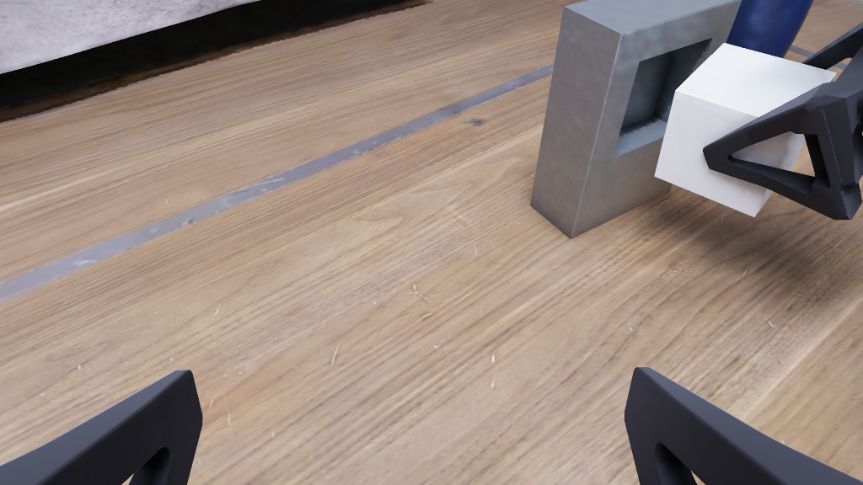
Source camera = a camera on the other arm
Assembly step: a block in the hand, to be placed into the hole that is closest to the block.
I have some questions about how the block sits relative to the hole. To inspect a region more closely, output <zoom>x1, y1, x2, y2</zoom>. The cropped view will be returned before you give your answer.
<zoom>520, 0, 840, 320</zoom>
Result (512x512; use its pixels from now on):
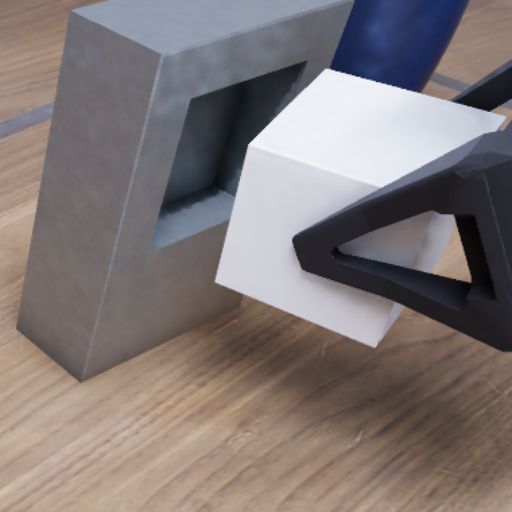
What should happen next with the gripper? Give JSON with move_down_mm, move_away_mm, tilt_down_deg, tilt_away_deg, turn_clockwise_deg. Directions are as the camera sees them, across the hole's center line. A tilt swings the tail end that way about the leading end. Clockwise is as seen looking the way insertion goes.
{"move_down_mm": 1.5, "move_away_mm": 5.1, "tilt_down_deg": 9, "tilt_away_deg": -12, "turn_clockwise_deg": 8}
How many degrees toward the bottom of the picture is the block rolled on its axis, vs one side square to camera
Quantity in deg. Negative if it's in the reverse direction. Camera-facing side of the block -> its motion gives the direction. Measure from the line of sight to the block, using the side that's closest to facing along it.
35
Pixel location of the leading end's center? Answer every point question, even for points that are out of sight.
[268, 178]
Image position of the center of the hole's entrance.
[225, 159]
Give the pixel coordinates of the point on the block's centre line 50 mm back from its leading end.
[397, 221]
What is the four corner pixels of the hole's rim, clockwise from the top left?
[190, 98], [307, 60], [254, 209], [147, 253]
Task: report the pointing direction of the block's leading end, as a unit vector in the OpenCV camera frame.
[-0.74, -0.44, 0.51]
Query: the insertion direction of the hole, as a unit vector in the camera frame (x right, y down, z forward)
[-0.54, -0.58, 0.61]
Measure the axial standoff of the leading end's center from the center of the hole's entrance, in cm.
2.36 cm
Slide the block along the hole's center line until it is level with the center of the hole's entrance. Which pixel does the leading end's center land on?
[222, 153]
